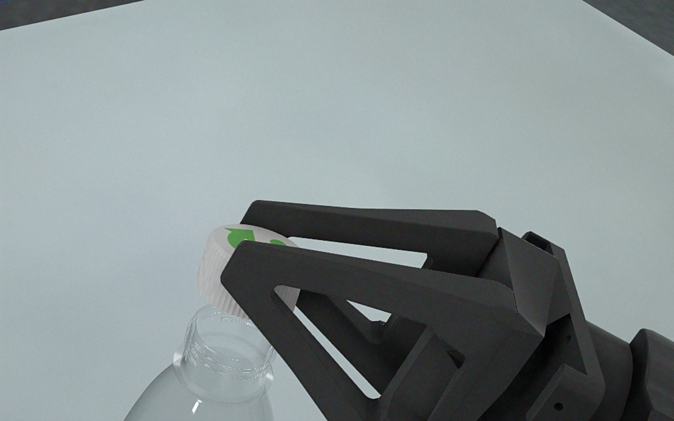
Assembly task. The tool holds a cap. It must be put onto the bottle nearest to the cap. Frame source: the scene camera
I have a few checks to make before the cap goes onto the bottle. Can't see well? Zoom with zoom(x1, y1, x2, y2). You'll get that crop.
zoom(140, 200, 340, 400)
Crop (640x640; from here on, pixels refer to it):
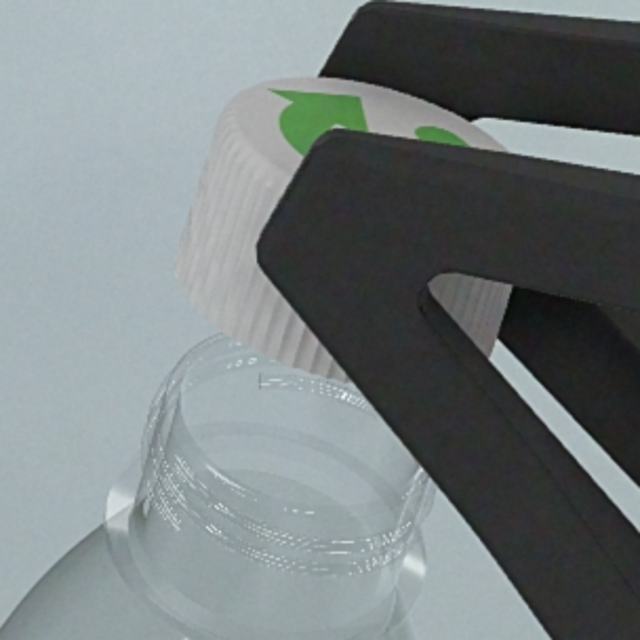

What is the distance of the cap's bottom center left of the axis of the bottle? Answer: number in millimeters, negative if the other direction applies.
0

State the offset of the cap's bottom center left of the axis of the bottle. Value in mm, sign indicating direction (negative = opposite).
0

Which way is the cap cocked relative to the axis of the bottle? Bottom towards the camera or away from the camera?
Towards

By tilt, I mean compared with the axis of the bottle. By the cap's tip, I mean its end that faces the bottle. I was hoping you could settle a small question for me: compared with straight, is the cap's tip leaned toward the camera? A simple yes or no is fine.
Yes

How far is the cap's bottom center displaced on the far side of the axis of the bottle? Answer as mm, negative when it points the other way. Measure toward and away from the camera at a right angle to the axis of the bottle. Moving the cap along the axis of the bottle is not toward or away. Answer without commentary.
1

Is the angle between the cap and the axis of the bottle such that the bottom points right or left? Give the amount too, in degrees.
0°
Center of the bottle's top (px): [304, 416]
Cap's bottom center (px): [334, 302]
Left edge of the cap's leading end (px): [175, 254]
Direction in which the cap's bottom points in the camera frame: [-0.29, 0.89, 0.35]
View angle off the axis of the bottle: 49°
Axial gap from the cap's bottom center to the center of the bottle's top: 14 mm
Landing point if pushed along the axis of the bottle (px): [301, 411]
